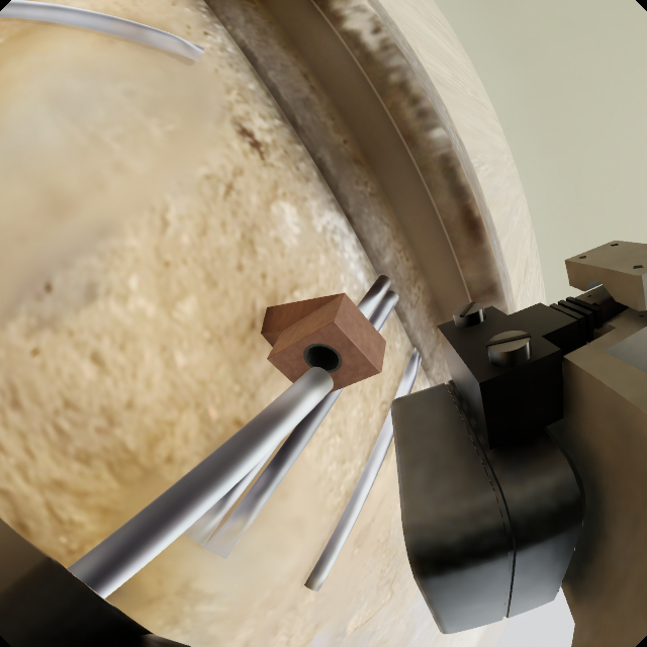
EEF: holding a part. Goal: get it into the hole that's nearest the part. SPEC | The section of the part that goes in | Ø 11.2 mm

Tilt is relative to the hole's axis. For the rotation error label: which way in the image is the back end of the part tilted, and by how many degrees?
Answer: Left, 20°

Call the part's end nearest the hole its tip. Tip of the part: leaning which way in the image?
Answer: Right

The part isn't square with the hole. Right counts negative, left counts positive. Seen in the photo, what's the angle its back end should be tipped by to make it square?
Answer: -20°

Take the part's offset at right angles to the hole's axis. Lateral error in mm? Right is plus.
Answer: 2.1 mm

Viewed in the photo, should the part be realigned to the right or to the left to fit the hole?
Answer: Left

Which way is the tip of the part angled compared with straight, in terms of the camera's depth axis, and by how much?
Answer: Away from the camera, 4°

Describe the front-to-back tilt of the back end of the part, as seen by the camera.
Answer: Leaning toward the camera

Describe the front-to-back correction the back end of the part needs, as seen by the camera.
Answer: Leaning away from the camera
